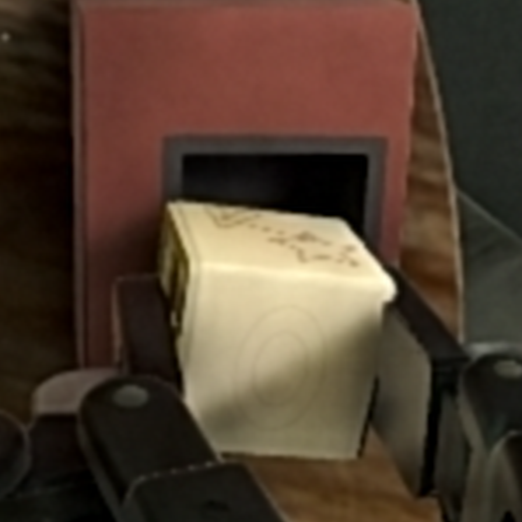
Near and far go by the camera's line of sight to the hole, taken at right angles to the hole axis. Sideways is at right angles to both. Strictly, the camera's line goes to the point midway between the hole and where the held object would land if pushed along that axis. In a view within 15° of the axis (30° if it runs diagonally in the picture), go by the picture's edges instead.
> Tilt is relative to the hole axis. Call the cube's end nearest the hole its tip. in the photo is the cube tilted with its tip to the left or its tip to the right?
right
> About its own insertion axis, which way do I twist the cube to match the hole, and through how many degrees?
Counterclockwise, through 6 degrees.
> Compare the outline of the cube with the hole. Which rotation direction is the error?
Clockwise
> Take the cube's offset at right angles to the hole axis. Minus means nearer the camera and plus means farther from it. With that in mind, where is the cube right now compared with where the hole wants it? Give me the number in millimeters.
+4.2 mm
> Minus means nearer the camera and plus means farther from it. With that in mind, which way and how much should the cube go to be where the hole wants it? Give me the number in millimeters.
-4.2 mm
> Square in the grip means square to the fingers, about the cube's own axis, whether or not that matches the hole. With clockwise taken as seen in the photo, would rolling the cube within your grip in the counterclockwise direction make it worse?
No
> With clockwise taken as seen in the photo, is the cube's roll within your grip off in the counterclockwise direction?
No
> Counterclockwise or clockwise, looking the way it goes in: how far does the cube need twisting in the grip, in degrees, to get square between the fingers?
counterclockwise, 8 degrees
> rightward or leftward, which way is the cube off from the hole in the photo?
leftward
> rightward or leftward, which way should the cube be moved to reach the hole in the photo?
rightward
